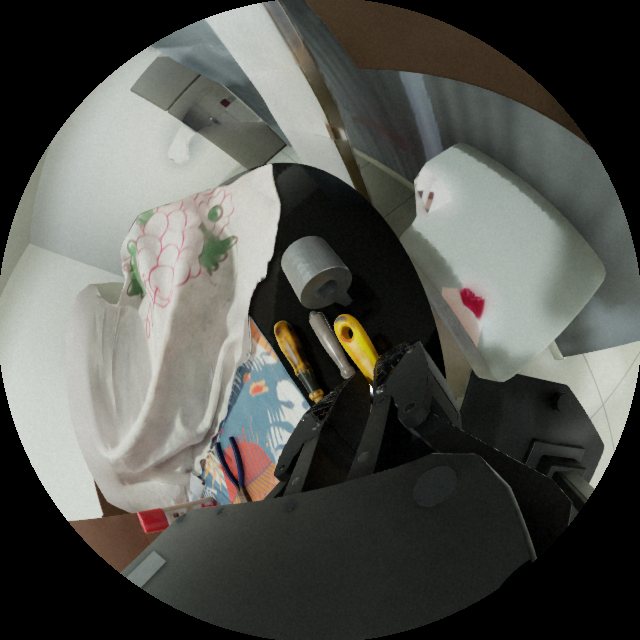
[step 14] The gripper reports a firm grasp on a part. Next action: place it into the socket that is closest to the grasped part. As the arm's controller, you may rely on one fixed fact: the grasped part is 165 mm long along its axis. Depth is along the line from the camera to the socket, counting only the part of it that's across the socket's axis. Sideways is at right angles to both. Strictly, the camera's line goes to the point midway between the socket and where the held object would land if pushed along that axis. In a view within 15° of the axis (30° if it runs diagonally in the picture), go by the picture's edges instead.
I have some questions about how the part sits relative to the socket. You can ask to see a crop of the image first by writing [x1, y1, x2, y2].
[270, 250, 410, 390]
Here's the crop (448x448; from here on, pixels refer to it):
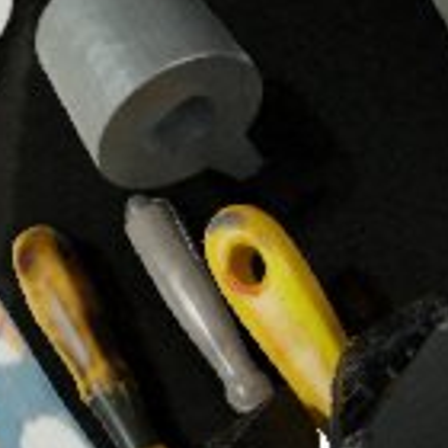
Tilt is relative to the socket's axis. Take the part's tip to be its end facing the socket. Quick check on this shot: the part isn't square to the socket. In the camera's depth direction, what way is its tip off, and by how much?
Toward the camera, 4°
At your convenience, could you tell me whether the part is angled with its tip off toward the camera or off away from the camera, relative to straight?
Toward
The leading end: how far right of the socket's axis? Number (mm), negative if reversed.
-3.3
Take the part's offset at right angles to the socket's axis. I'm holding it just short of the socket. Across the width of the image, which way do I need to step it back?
To the right.
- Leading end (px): [221, 211]
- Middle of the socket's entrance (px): [182, 126]
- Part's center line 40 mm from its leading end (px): [314, 356]
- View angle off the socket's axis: 56°
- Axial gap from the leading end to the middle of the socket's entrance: 25.5 mm
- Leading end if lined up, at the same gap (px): [233, 202]
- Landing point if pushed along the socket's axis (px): [172, 134]
